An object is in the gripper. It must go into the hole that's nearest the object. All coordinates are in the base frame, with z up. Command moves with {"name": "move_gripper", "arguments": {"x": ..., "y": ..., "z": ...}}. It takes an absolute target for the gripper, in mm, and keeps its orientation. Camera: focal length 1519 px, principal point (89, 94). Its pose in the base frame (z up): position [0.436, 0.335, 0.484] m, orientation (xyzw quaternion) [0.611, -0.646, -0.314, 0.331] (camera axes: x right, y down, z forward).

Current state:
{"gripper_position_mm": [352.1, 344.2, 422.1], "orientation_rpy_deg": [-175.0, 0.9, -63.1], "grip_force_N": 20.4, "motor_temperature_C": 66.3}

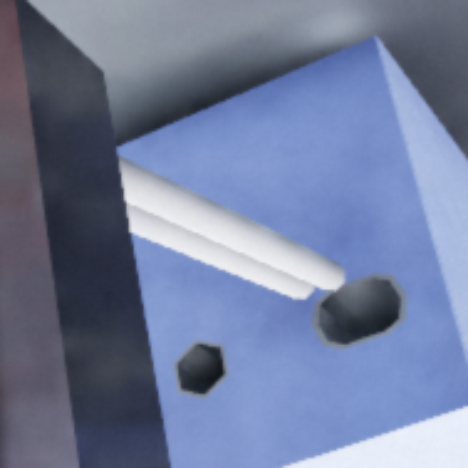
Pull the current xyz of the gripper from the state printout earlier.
[352.1, 344.2, 422.1]

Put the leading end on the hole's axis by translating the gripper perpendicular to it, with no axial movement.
{"name": "move_gripper", "arguments": {"x": 352.8, "y": 342.9, "z": 422.9}}

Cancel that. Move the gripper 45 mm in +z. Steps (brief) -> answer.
Now at [352.1, 344.2, 422.1]
Move by [0.0, 0.0, 45.0]
x: 352.1 + 0.0 = 352.1
y: 344.2 + 0.0 = 344.2
z: 422.1 + 45.0 = 467.1
So: {"name": "move_gripper", "arguments": {"x": 352.1, "y": 344.2, "z": 467.1}}
